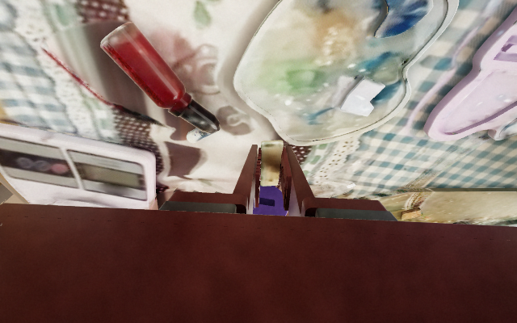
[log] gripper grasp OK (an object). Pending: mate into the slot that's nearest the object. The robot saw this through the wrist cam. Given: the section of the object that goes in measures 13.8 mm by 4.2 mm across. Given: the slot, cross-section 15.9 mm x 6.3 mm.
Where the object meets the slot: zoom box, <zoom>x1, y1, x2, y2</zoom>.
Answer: <zoom>200, 130, 310, 240</zoom>
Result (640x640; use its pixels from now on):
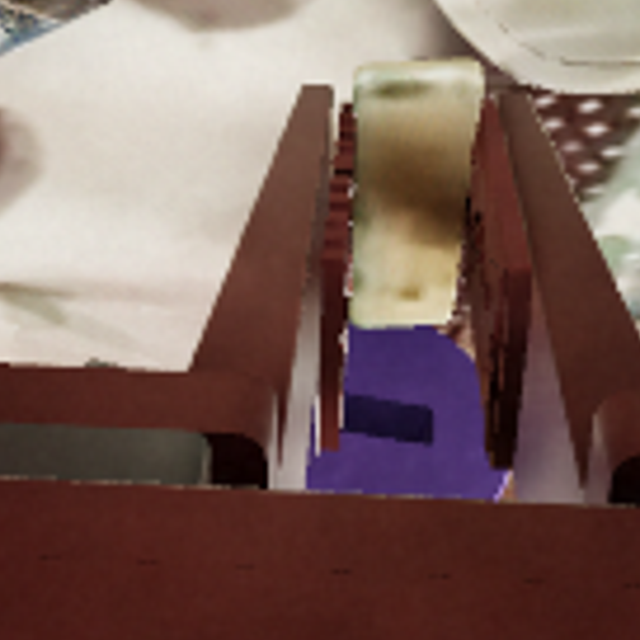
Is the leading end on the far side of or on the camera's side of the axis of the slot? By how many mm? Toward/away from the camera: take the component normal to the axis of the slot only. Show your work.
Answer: Leading end at (398, 319), slot at (374, 416)
Gap along the axis ≈ 9.9 mm
Pushed straight in, it lands at (381, 365)
Its miss has a component of 50.4 px away from the camera
Scale that way ≈ 5.95 px/mm
Offset = 50.4 / 5.95 = 8.5 mm
Answer: Far side, 8.5 mm
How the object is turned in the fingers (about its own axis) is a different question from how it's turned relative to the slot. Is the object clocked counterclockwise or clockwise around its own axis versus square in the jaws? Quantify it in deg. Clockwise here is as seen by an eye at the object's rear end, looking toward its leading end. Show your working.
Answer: Across its leading end, its midline runs from (349, 319) to (446, 320)
Square in the fingers, that would run from (349, 317) to (446, 321)
So it's rolled about 3° counterclockwise
Answer: Counterclockwise, 3°
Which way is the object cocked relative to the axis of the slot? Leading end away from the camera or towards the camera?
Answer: Towards
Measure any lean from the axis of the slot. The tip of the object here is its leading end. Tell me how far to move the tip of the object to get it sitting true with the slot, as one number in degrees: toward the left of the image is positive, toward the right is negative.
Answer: 13°
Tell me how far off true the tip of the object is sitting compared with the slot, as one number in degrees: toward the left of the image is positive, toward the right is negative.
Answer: -13°
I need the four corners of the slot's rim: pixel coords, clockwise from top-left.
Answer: (316, 387), (433, 406), (433, 446), (313, 427)
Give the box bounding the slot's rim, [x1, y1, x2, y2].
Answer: [313, 387, 433, 446]
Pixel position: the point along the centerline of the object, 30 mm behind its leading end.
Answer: (410, 124)
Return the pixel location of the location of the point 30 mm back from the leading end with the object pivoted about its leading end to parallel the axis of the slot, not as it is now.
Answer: (459, 154)
